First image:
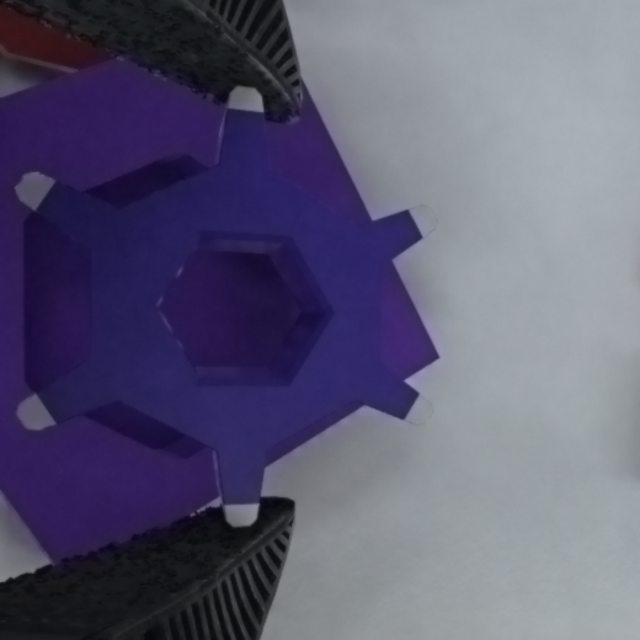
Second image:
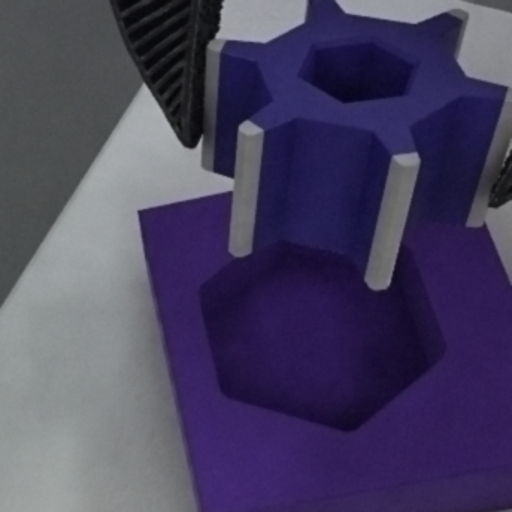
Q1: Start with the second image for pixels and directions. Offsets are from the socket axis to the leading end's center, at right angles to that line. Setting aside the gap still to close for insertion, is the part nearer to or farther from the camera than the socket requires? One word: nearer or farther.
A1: farther

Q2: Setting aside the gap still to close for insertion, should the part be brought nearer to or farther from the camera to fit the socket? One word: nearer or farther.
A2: nearer

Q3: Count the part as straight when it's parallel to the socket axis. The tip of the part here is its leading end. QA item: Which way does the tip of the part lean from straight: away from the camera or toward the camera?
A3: The tip leans 14° toward the camera.

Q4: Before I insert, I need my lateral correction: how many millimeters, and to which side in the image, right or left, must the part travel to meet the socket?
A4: 1 mm, left

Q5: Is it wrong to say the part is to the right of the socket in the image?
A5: No

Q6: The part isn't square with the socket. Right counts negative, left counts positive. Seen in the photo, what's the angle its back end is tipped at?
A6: -2°

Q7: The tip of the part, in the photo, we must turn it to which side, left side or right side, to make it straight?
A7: right
